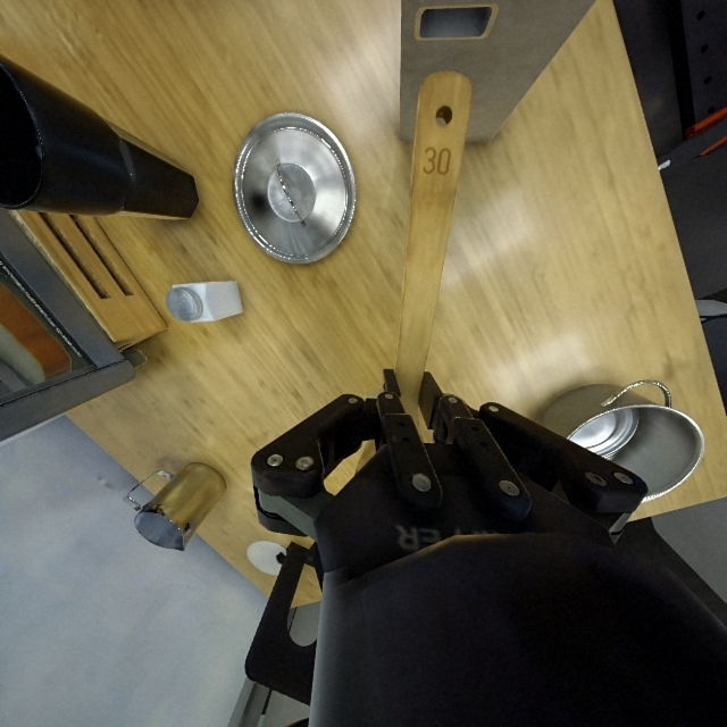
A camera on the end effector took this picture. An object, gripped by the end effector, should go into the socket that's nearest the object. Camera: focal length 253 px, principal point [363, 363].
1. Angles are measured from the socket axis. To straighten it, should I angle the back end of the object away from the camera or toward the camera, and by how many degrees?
Away from the camera, 2 degrees

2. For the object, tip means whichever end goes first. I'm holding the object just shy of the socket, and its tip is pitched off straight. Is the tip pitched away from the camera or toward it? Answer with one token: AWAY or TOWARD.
AWAY

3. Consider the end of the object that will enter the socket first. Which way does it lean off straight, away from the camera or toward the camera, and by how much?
Away from the camera, 2°

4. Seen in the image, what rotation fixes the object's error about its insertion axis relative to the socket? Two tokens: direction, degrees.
anticlockwise 7

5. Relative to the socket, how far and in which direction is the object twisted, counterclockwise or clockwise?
It's twisted 7° clockwise.

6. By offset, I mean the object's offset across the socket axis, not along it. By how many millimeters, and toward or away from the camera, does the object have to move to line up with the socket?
1.7 mm toward the camera.
